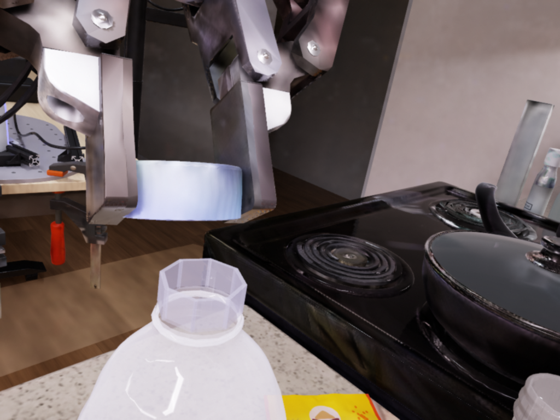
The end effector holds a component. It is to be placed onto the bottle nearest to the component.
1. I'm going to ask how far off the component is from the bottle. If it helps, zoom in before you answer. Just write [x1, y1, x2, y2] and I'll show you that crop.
[0, 90, 330, 420]
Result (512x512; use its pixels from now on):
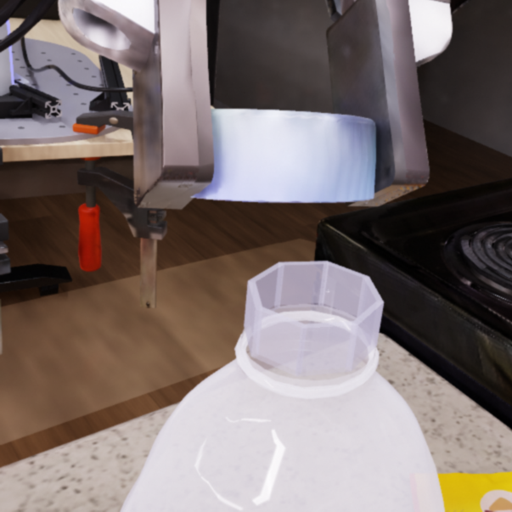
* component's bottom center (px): (278, 196)
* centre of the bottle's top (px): (316, 291)
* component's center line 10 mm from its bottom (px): (280, 139)
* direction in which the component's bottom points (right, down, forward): [-0.04, 1.00, 0.04]
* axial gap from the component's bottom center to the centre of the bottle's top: 25 mm
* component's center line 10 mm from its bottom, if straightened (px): (283, 142)
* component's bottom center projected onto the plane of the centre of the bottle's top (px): (266, 318)
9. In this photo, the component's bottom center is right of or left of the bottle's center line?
left
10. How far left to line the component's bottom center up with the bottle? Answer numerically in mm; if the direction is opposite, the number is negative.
-9
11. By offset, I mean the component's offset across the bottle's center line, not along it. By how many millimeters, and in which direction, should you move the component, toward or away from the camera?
11 mm away from the camera
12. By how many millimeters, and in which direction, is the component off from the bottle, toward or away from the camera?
11 mm toward the camera
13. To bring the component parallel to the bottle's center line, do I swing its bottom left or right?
left
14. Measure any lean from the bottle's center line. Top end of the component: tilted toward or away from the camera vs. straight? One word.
away
